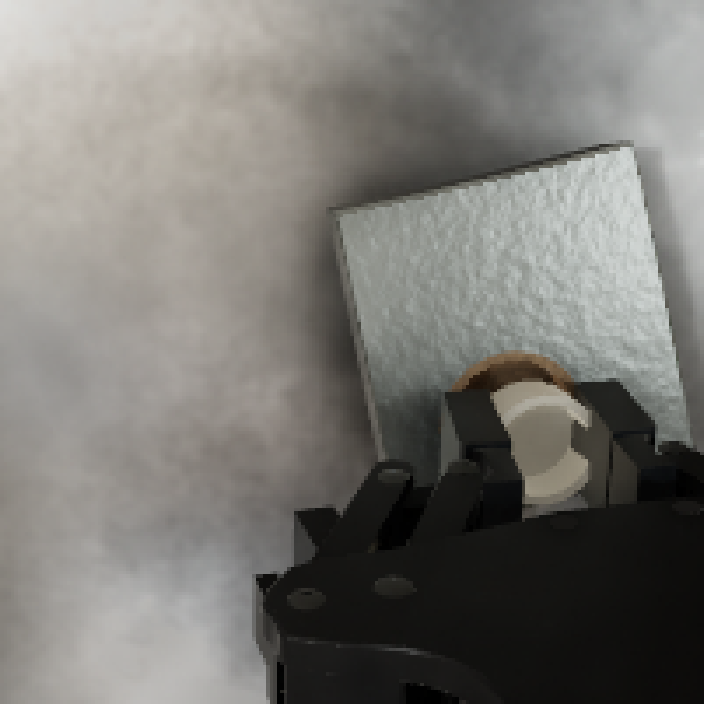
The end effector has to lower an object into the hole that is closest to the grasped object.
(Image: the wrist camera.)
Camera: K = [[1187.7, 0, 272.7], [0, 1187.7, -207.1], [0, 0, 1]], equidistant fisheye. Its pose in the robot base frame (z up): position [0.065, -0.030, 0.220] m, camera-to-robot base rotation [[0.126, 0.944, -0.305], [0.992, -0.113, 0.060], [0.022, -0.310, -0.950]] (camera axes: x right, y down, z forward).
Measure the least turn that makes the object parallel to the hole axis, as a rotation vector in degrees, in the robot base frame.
[0, -1, 0]

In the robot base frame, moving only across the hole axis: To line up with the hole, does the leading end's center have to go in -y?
yes

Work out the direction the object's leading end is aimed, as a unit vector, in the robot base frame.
[-0.01, 0.00, -1.00]

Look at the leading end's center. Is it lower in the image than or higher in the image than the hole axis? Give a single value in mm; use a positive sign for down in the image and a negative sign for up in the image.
1.8

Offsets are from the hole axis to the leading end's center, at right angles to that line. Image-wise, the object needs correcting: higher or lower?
Higher

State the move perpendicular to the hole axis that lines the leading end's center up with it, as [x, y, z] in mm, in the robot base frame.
[-2.0, -1.6, 0.0]

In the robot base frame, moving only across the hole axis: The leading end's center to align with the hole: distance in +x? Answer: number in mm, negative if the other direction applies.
-2.0
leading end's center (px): (525, 431)
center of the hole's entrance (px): (512, 421)
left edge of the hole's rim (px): (449, 425)
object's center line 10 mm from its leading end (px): (539, 445)
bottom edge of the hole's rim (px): (512, 480)
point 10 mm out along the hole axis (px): (526, 433)
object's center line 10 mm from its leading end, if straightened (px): (539, 444)
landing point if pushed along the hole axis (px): (523, 430)
